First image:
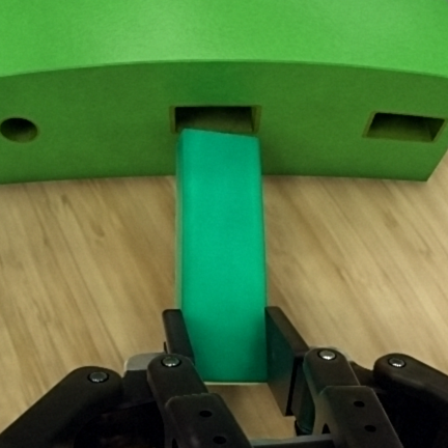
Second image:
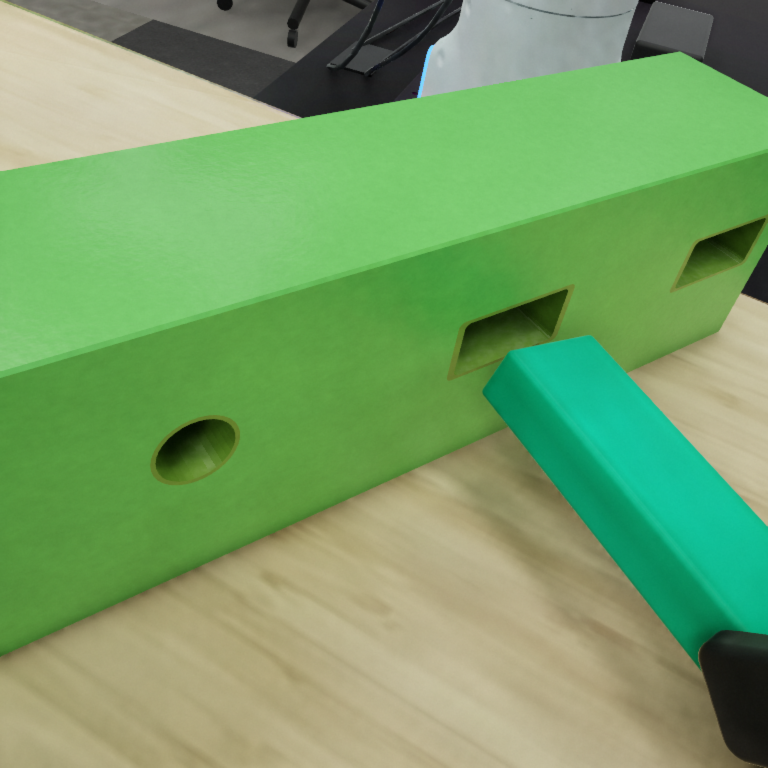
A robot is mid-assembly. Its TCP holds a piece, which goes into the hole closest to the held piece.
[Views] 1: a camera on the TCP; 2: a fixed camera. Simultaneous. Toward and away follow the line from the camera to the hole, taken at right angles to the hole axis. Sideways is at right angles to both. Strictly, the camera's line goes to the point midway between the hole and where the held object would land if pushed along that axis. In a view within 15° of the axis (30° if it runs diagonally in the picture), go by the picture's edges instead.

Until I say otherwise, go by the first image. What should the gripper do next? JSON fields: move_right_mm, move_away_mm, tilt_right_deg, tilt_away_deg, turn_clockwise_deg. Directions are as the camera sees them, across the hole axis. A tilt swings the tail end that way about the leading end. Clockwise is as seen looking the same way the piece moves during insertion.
{"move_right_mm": -0.3, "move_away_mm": -1.9, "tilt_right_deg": 1, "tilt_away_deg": -8, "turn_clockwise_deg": -13}
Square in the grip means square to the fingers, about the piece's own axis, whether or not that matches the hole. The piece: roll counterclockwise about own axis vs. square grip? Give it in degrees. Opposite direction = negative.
-6
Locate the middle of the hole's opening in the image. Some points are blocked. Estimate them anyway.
[215, 119]
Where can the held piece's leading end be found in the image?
[217, 140]
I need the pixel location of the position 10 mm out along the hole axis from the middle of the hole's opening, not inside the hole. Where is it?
[216, 139]
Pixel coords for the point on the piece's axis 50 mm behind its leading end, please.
[220, 266]
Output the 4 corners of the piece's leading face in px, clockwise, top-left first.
[182, 126], [259, 136], [248, 153], [175, 145]
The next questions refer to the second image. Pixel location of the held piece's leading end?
[536, 361]
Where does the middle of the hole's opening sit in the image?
[511, 331]
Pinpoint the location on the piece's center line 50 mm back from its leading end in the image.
[688, 539]
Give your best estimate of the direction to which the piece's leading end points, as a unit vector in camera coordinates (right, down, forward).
[-0.52, -0.72, 0.45]
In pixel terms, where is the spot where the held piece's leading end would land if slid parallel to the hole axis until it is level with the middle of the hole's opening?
[511, 337]
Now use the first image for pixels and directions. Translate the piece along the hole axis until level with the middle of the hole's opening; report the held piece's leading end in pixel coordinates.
[215, 122]
